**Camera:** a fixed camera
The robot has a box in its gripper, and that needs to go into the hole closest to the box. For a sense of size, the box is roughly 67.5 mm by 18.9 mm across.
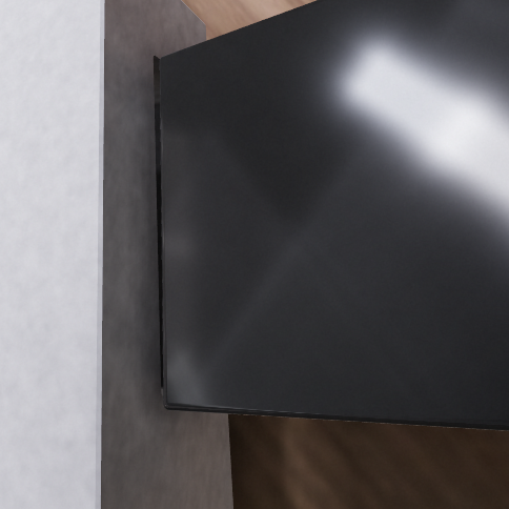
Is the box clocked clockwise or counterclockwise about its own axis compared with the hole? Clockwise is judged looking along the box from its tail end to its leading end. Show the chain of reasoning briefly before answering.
Across its leading end, its midline runs from [177, 77] to [184, 407]
Matched to the hole, that would run from [174, 74] to [188, 407]
So it's rolled about 2° clockwise
So: Clockwise
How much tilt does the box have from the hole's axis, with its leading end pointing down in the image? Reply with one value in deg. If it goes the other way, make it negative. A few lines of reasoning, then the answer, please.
Leading end at [180, 225]
50 mm back along its center line: [476, 178]
If it were straight, that would be at [476, 181]
The difference has a component of 2.5 px up in the image
At about 6.8 px/mm, that's 2.5 / 6.8 = 0.4 mm
Its tail end leans asin(0.4 / 50) = 0° that way
So: 0
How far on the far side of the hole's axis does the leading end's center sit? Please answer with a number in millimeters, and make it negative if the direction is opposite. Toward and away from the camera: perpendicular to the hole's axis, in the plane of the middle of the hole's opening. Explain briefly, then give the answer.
Leading end at [180, 225], hole at [183, 219]
Gap along the axis ≈ 3.8 mm
Pushed straight in, it lands at [163, 227]
Its miss has a component of 21.0 px closer to the camera
Scale that way ≈ 2.3 px/mm
Offset = 21.0 / 2.3 = 9.1 mm
So: -9.1
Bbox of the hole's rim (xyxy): [153, 53, 215, 397]
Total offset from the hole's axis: 9.2 mm
